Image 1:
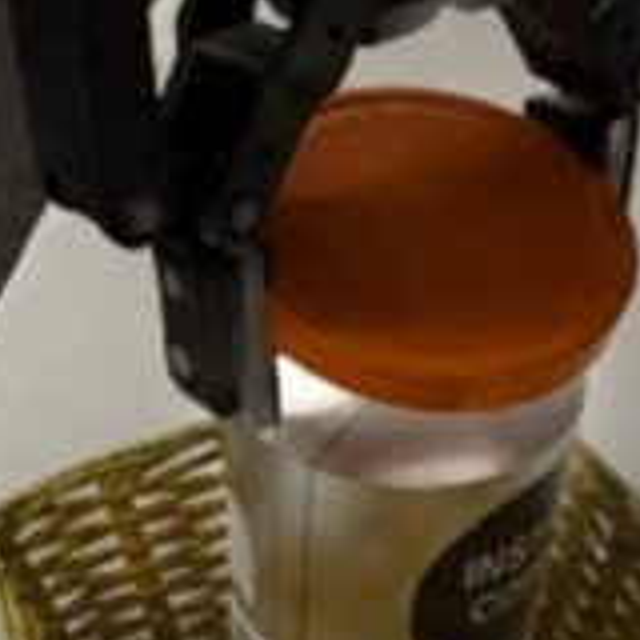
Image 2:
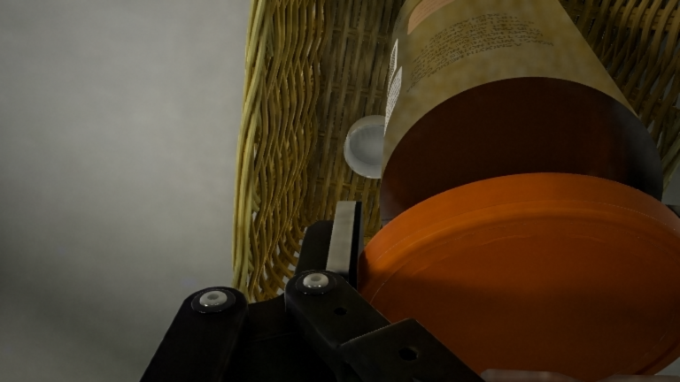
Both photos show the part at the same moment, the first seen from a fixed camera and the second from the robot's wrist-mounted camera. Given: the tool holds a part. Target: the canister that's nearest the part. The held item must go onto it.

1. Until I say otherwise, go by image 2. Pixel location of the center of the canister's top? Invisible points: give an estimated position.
(516, 205)

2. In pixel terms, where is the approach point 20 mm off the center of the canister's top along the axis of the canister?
(528, 252)

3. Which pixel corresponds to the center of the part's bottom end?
(515, 294)

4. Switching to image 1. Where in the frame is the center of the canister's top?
(403, 366)

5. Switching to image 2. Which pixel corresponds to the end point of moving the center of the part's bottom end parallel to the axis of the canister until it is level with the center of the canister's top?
(500, 220)

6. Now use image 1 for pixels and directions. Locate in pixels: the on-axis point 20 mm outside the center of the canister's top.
(412, 283)

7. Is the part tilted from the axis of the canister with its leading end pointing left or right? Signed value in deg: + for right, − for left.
-10

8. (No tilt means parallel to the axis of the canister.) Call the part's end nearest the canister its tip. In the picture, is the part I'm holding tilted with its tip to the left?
Yes

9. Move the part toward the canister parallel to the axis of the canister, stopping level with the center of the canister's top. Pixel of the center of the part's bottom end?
(404, 385)

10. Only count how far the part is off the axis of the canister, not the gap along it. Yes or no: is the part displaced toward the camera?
Yes

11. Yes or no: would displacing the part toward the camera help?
No

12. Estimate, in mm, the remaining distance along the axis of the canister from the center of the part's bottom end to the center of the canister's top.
29.5 mm

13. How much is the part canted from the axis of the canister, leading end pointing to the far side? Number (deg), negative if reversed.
7

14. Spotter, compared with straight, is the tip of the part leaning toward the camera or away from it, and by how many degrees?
Away from the camera, 7°

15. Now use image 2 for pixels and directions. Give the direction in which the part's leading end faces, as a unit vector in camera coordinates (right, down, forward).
[0.04, -0.69, 0.72]

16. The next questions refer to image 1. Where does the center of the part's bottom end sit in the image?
(417, 260)

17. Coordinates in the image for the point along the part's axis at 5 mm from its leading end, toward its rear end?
(424, 239)

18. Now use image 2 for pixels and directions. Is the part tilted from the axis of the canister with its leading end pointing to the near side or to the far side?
near side

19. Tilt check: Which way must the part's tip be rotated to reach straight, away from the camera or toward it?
The tip must be rotated 12° away from the camera.
